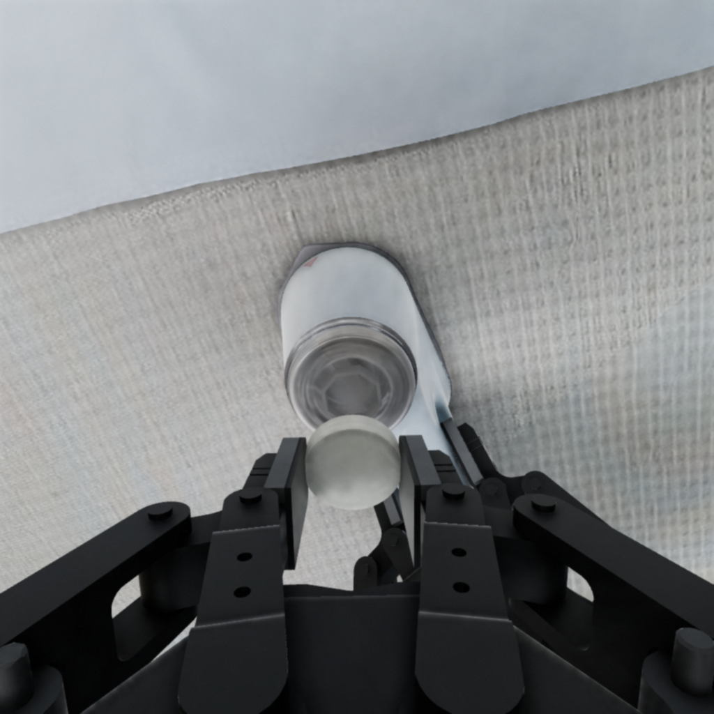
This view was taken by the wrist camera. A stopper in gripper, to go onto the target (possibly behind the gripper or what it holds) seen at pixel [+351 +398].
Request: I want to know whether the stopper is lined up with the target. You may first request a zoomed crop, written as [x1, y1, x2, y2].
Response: [250, 360, 430, 540]
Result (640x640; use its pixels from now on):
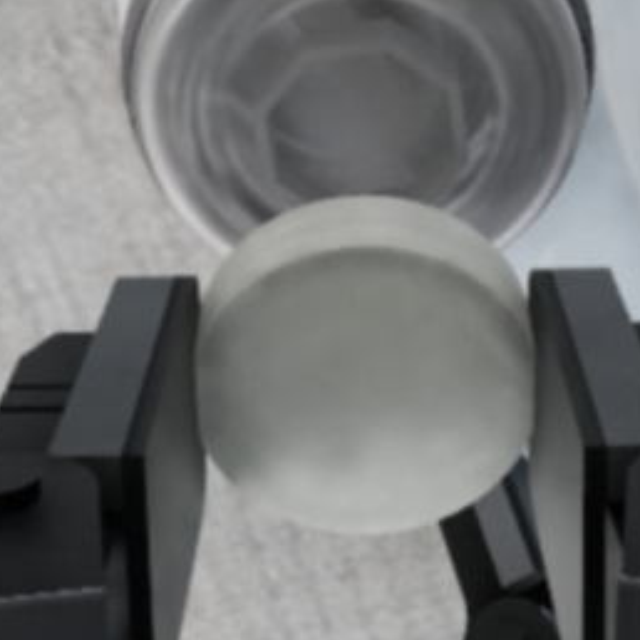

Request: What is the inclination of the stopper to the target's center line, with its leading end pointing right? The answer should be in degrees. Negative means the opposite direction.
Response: 0

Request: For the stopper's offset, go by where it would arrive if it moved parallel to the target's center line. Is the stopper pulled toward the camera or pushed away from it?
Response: pulled

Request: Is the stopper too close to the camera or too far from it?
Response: Too close

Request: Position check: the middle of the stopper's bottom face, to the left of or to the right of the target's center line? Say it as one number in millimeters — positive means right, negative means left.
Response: -0.3

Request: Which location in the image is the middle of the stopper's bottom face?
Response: (364, 342)

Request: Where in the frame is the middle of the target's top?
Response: (361, 138)

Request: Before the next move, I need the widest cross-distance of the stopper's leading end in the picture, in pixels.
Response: 336 px

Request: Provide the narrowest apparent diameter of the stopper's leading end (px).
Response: 280 px

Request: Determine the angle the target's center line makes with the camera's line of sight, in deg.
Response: 29°

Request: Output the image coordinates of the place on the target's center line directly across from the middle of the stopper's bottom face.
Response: (368, 357)

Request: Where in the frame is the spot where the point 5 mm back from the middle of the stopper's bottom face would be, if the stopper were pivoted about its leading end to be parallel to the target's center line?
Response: (365, 375)

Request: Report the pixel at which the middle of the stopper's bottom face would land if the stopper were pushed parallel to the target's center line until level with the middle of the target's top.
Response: (357, 124)
